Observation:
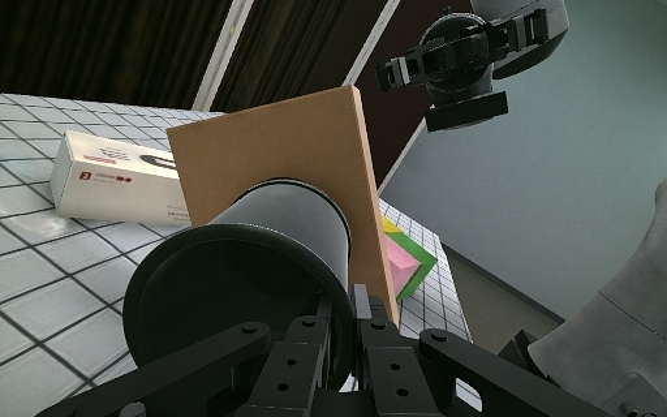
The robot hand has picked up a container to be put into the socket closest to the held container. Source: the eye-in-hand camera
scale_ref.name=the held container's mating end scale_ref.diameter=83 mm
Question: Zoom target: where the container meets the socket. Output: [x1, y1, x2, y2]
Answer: [140, 80, 420, 360]
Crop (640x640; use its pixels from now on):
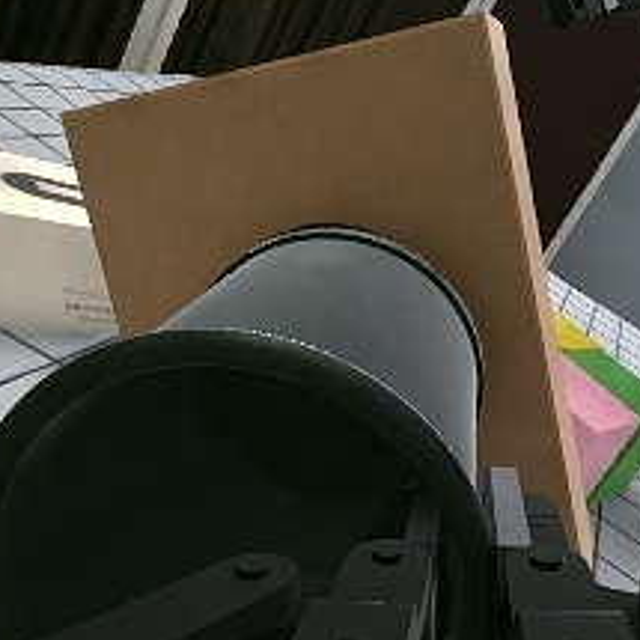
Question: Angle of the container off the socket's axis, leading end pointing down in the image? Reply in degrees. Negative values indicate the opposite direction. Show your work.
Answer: Leading end at [336, 372]
50 mm back along its center line: [295, 458]
If it were straight, that would be at [259, 441]
The difference has a component of 14.5 px down in the image
At about 4.22 px/mm, that's 14.5 / 4.22 = 3.4 mm
Its back end leans asin(3.4 / 50) = 4° that way, so its leading end points up in the image
Answer: -4
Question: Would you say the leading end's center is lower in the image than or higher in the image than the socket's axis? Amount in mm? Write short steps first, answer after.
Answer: Leading end at [336, 372], socket at [334, 365]
Gap along the axis ≈ 12.4 mm
Pushed straight in, it lands at [350, 359]
Its miss has a component of 6.9 px up in the image
Scale that way ≈ 3.21 px/mm
Offset = 6.9 / 3.21 = 2.1 mm
Answer: 2.1 mm higher
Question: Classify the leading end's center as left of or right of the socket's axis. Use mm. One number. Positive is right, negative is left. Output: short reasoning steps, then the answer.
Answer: Leading end at [336, 372], socket at [334, 365]
Gap along the axis ≈ 12.4 mm
Pushed straight in, it lands at [350, 359]
Its miss has a component of 16.9 px right
Scale that way ≈ 3.19 px/mm
Offset = 16.9 / 3.19 = 5.3 mm
Answer: +5.3
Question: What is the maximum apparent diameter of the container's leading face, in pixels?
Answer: 295
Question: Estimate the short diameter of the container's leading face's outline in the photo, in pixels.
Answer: 269
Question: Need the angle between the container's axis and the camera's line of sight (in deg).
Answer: 25
